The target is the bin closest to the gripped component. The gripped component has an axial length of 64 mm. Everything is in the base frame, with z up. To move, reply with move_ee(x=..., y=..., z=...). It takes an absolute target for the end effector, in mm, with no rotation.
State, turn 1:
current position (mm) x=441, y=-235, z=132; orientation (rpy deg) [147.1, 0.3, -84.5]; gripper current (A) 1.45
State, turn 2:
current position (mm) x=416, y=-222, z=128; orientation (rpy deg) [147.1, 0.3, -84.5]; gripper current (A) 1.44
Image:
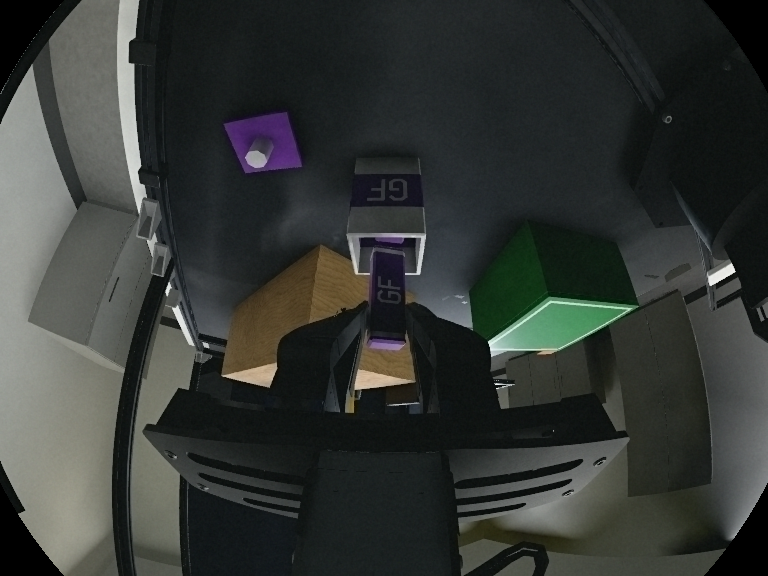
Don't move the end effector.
move_ee(x=416, y=-222, z=128)
